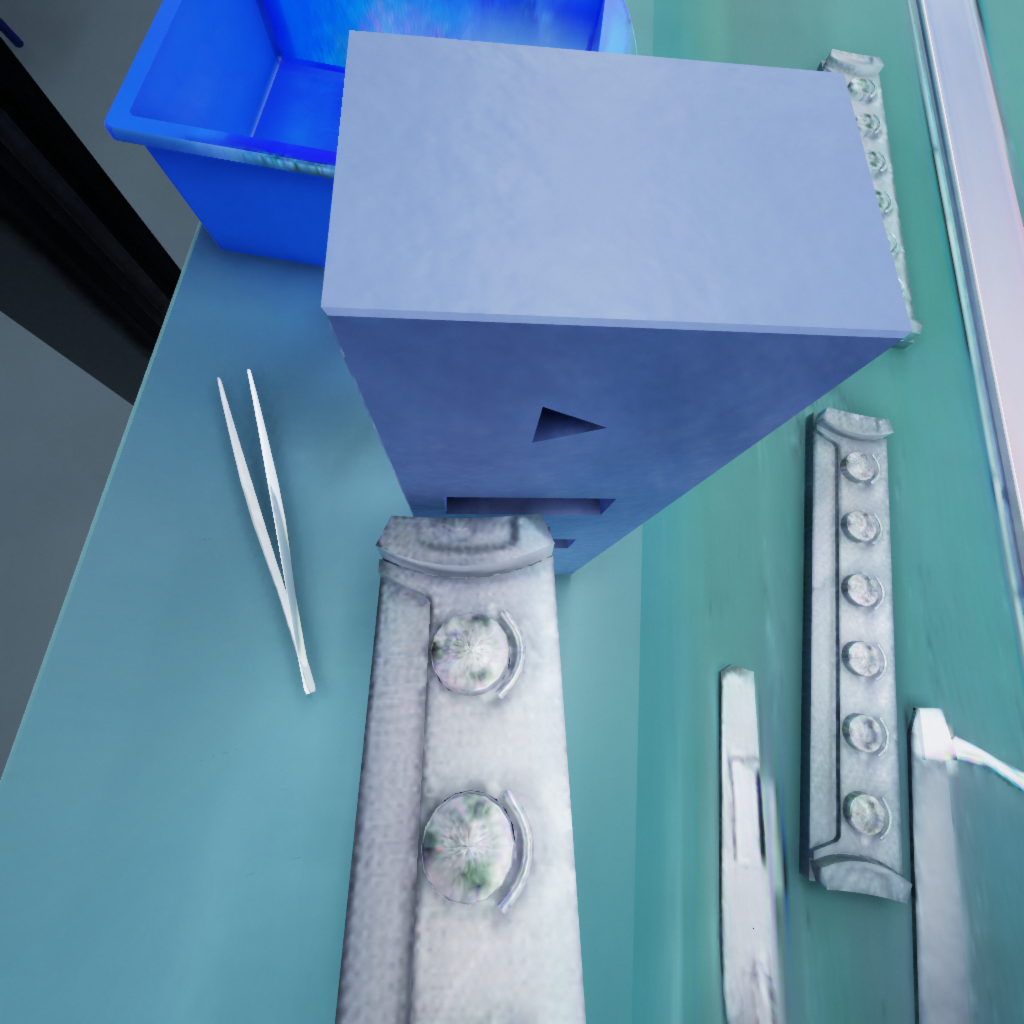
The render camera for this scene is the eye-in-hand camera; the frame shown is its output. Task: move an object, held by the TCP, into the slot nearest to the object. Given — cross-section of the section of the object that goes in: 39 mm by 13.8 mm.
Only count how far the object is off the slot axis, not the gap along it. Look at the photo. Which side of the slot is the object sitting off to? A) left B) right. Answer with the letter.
A
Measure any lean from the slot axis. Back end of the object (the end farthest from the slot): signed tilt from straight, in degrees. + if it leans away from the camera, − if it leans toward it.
-12°
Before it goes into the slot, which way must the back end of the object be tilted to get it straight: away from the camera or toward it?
The back end must be tilted 12° away from the camera.
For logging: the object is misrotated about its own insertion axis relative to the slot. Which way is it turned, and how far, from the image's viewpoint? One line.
counterclockwise 3 degrees
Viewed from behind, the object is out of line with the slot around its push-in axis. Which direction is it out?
Counterclockwise
